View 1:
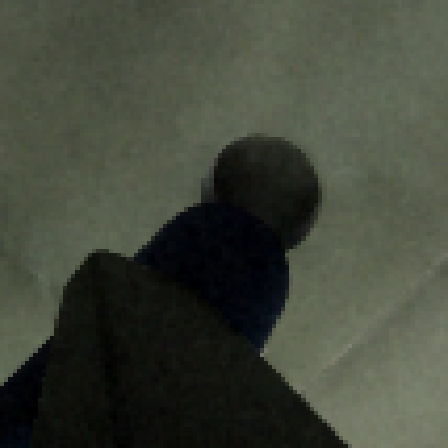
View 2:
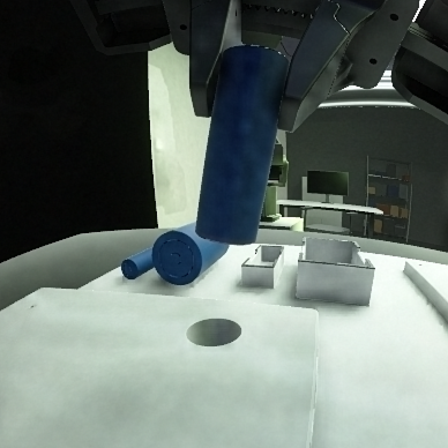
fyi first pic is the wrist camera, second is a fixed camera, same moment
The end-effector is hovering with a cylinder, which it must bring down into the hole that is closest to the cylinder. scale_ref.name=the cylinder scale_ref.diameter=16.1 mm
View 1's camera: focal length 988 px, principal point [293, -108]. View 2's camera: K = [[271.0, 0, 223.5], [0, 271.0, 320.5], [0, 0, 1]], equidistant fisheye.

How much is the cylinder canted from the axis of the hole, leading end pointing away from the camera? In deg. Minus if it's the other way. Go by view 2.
5

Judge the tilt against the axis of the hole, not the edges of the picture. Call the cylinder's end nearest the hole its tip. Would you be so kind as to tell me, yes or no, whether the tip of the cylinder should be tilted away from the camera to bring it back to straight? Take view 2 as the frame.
No

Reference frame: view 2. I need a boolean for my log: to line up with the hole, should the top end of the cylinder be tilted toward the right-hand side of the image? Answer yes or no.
no

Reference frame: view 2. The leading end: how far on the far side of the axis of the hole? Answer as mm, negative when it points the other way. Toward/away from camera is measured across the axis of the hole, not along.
0
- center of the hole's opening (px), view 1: [260, 195]
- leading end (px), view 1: [220, 272]
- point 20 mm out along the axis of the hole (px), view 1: [249, 221]
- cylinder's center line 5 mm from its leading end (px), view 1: [207, 289]
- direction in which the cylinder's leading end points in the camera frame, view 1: [0.20, 0.01, 0.98]
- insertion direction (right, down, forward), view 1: [0.04, 0.15, 0.99]
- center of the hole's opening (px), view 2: [213, 330]
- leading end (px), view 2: [225, 236]
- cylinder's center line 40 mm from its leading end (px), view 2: [250, 87]
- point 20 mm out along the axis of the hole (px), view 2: [209, 267]
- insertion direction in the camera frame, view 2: [0.05, 0.88, 0.47]
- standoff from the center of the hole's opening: 28 mm
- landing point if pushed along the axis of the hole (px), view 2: [229, 330]
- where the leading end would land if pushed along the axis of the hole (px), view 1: [242, 225]

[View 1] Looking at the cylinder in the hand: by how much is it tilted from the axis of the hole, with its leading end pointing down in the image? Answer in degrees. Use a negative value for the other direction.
-8

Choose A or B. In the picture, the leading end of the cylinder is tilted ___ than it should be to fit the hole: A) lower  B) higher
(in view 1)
B
